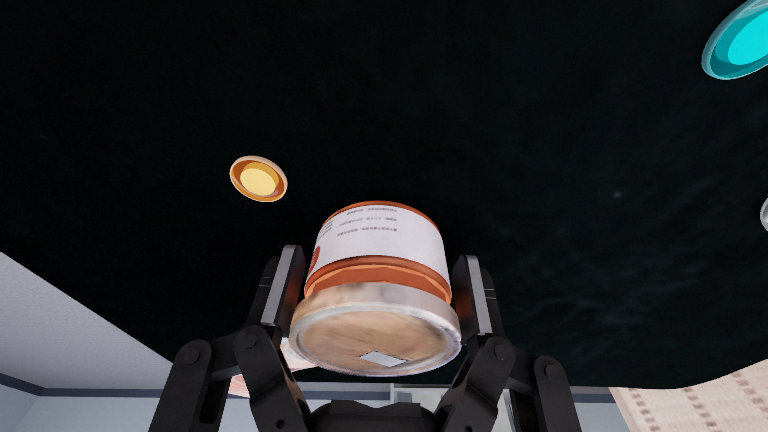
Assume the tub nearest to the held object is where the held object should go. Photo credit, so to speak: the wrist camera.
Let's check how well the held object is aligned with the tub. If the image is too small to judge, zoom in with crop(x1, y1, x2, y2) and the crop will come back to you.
crop(240, 130, 510, 400)
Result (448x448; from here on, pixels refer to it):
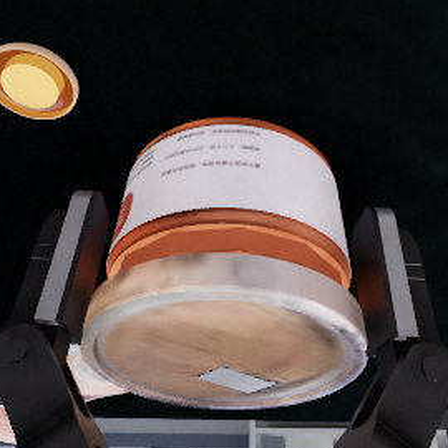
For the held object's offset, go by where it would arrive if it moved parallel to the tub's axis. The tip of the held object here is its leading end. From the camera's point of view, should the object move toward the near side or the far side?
Toward the far side.
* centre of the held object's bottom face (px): (225, 328)
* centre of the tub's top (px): (227, 314)
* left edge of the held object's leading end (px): (89, 323)
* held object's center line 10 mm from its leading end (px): (223, 360)
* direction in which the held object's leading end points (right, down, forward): [0.02, -0.69, 0.73]
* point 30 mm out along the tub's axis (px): (223, 414)
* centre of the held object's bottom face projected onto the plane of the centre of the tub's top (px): (226, 307)
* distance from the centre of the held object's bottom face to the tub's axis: 4.4 mm
